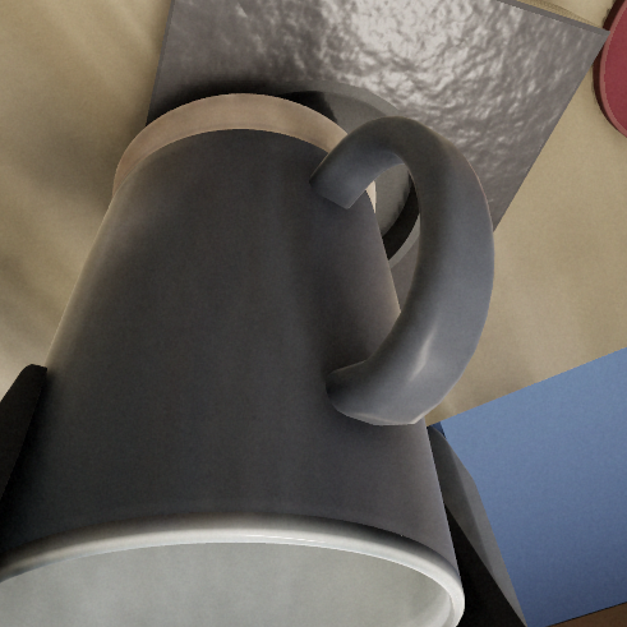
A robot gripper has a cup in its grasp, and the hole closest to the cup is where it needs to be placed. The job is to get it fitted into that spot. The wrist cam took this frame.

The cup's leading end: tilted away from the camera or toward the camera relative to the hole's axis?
toward
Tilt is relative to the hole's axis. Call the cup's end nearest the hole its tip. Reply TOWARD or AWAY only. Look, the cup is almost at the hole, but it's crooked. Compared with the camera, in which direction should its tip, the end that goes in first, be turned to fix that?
AWAY
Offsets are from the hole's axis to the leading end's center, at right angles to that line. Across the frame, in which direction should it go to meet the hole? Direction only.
right
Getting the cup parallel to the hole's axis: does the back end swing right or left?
right
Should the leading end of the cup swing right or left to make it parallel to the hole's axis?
left
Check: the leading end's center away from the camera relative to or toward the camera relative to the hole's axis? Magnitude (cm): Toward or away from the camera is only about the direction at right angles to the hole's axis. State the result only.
toward, 0.86 cm
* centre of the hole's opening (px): (304, 205)
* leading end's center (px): (247, 201)
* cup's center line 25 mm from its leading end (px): (242, 260)
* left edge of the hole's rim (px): (178, 218)
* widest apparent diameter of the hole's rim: 245 px
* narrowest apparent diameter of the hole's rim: 203 px
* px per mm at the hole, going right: 2.9
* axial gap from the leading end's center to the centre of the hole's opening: 0.66 cm
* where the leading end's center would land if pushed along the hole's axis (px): (246, 189)
